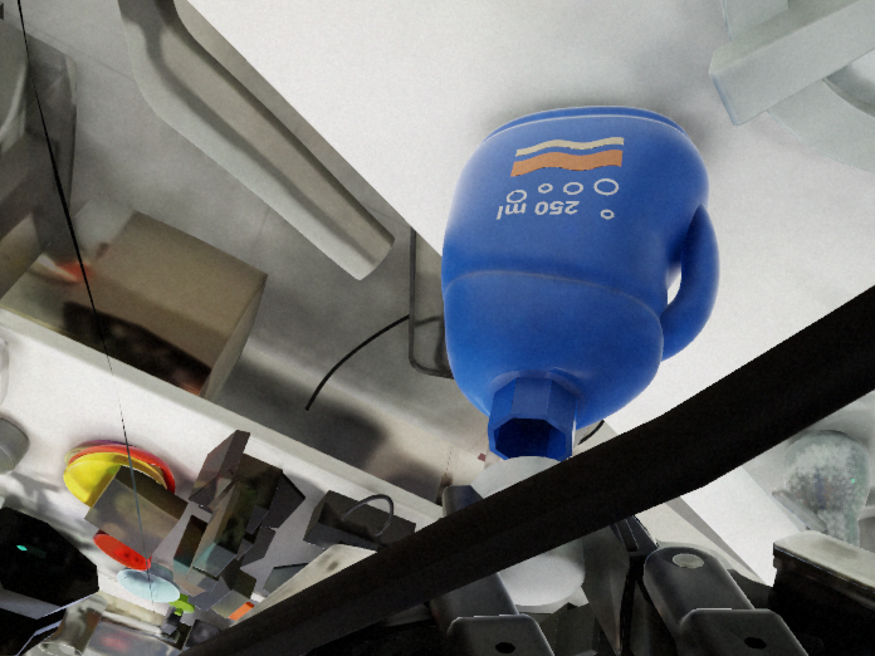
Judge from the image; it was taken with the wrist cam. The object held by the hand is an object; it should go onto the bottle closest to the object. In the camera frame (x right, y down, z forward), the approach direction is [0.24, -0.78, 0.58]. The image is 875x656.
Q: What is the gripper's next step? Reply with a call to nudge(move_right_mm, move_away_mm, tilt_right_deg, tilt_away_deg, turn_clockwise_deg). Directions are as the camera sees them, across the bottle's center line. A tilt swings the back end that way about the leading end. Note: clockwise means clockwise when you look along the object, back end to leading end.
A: nudge(-0.6, -4.1, -14, 4, 0)
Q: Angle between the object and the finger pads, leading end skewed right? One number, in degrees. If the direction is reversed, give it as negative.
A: 1
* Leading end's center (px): x=524, y=492
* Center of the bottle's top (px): x=529, y=442
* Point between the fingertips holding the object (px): x=522, y=519
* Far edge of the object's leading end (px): x=519, y=527
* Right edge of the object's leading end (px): x=581, y=491
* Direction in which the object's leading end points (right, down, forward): [0.00, -0.76, 0.65]
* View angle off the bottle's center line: 50°
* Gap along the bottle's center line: 11.2 mm
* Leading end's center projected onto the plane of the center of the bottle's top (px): x=530, y=454
